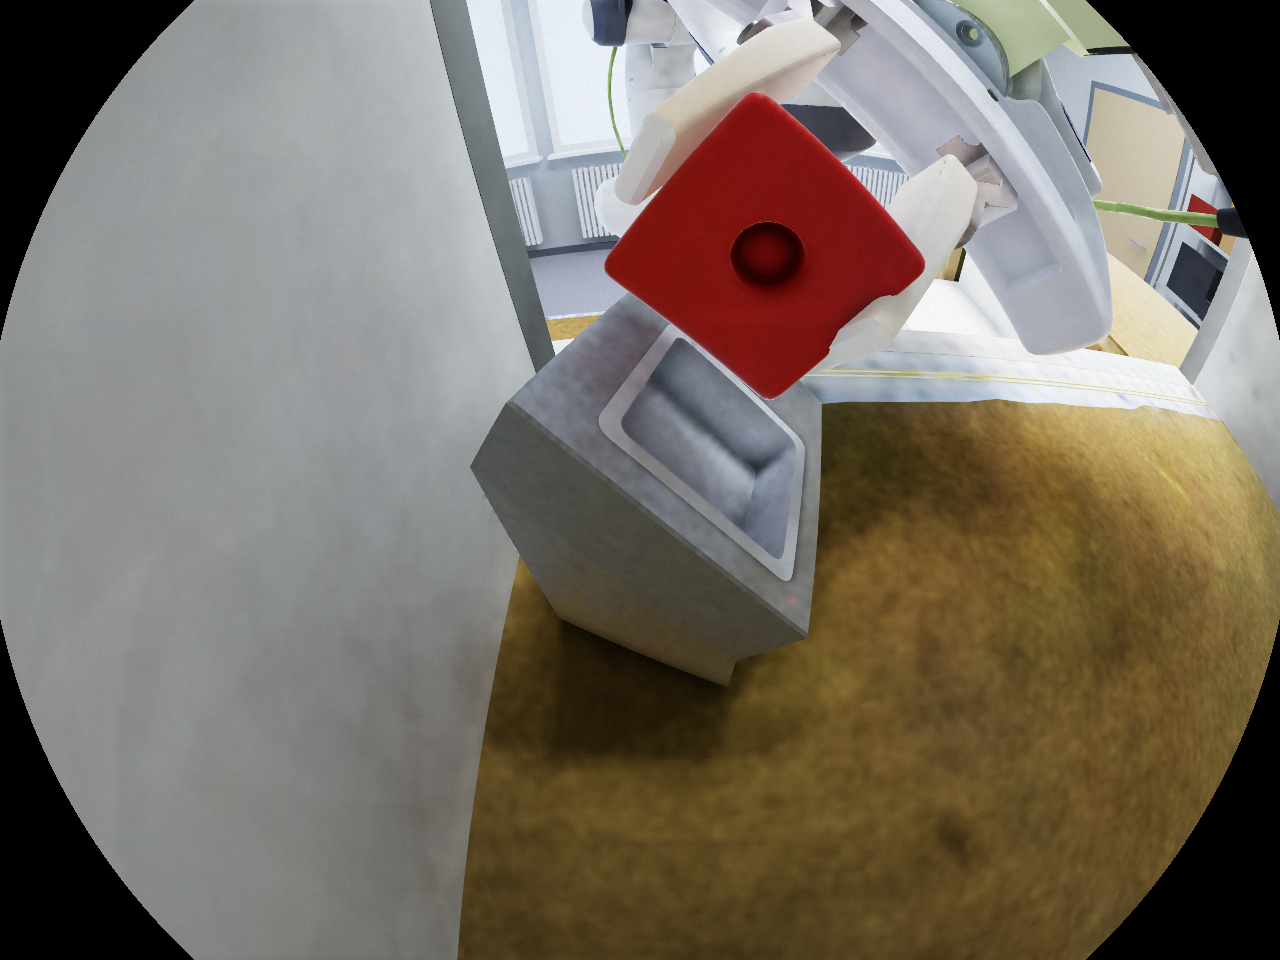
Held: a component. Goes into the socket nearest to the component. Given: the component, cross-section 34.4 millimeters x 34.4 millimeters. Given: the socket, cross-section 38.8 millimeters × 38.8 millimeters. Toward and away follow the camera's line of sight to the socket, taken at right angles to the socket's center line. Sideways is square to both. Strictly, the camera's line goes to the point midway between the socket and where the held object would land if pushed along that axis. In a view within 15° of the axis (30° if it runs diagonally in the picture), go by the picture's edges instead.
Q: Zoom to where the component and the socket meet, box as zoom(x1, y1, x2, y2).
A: zoom(260, 0, 870, 610)
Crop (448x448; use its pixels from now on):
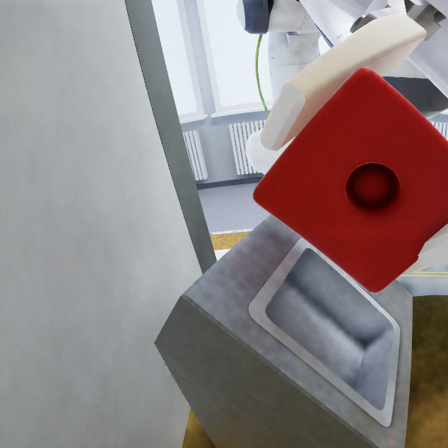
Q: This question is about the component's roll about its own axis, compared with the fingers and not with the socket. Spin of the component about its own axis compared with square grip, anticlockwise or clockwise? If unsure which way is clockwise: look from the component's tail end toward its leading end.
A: Anticlockwise
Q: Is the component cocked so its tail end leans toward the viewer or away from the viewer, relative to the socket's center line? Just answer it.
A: Away
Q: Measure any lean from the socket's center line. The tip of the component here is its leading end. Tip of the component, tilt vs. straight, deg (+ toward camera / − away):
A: 5.2°
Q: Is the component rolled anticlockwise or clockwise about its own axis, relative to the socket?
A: Anticlockwise
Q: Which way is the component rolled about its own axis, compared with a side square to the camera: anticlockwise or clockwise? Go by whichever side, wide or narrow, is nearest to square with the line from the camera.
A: Anticlockwise
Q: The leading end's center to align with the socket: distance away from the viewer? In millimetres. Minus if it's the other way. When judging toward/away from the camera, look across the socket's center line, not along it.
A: 0.5
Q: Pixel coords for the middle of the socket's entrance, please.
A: [343, 320]
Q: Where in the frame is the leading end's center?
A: [319, 223]
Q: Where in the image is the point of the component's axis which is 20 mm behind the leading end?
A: [375, 165]
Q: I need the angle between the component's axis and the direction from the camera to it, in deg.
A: 72.9 degrees
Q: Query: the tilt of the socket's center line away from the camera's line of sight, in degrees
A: 59.2 degrees
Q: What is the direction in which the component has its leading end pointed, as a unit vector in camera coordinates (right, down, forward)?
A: [-0.59, 0.53, 0.61]
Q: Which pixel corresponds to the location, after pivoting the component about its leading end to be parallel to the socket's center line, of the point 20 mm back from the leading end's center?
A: [374, 166]
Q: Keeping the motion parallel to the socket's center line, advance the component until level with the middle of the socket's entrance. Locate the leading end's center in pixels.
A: [285, 260]
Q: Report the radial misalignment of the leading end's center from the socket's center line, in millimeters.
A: 22.3 mm
